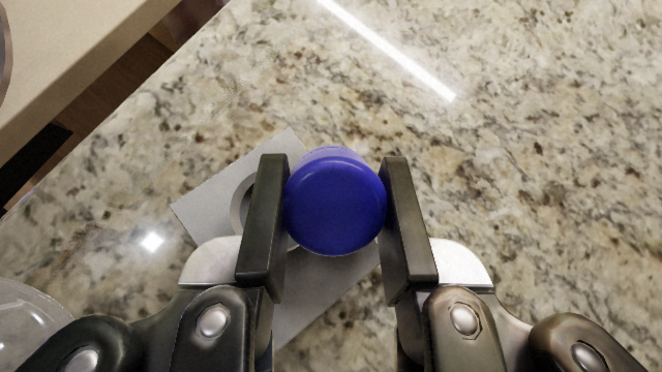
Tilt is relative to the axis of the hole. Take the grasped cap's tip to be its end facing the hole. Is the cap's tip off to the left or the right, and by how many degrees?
The right, 3°
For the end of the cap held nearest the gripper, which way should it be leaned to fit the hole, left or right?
right
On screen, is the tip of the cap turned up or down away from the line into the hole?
up
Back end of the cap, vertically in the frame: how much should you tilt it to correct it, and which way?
28°, up
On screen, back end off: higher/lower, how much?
Lower, 28°
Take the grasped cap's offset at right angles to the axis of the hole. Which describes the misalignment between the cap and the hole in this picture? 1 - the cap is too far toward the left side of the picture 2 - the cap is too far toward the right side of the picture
2
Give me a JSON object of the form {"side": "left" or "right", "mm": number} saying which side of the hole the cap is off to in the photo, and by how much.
{"side": "right", "mm": 21}
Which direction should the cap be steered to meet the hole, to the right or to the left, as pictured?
It should be steered to the left.
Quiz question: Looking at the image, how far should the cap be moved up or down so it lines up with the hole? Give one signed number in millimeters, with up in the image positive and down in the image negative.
-8 mm
